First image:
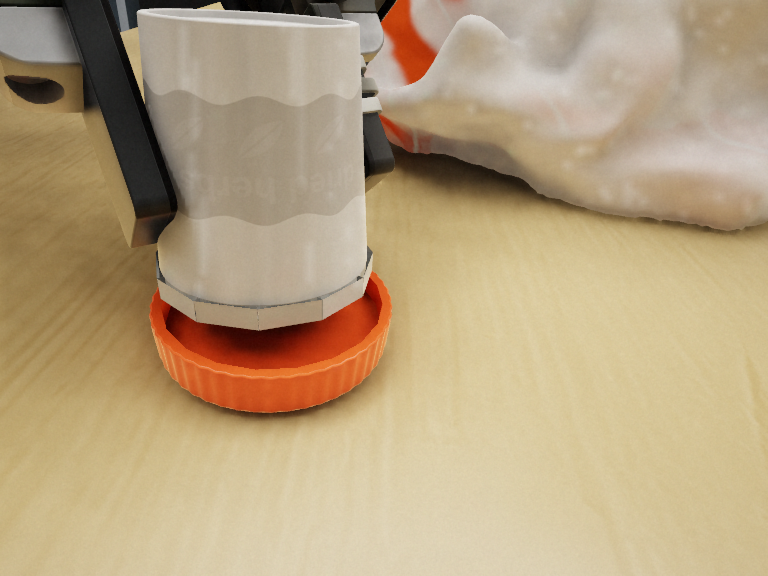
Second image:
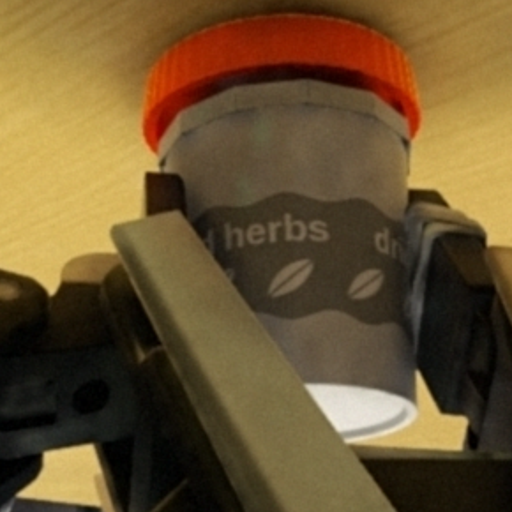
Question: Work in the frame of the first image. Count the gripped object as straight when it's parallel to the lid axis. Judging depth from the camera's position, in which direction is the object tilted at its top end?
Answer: Away from the camera's position
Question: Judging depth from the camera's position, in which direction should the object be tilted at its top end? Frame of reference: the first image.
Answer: Toward the camera's position
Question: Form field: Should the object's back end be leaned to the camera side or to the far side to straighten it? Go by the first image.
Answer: The back end should be leaned 4° to the camera side.
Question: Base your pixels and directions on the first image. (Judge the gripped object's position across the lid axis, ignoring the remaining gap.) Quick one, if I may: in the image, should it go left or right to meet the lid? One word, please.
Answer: right
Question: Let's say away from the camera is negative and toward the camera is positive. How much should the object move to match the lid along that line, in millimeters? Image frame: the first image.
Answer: +2.9 mm
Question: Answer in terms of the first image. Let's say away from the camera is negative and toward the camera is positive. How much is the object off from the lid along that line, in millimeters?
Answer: -2.9 mm
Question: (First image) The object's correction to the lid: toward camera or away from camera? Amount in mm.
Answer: Toward camera, 2.9 mm.
